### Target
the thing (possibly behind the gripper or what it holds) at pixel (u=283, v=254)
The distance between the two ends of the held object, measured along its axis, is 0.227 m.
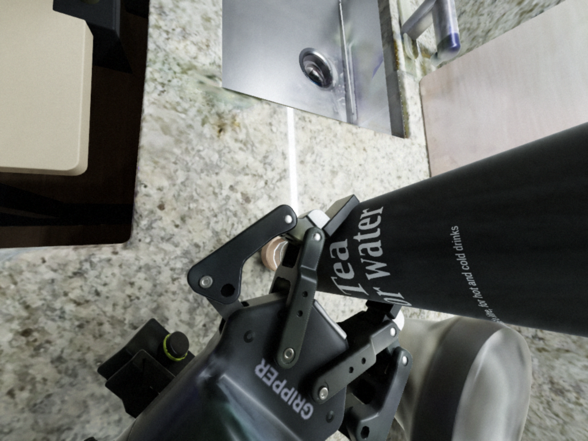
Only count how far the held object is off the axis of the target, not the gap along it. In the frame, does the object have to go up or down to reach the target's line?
It has to go up in the frame.

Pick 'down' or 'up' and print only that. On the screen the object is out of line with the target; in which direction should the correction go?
up

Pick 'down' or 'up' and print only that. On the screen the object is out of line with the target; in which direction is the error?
down

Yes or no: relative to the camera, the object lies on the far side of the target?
Yes

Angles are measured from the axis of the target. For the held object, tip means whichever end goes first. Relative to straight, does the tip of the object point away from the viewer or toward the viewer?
toward

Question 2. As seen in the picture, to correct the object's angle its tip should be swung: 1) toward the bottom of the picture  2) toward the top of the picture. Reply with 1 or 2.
2
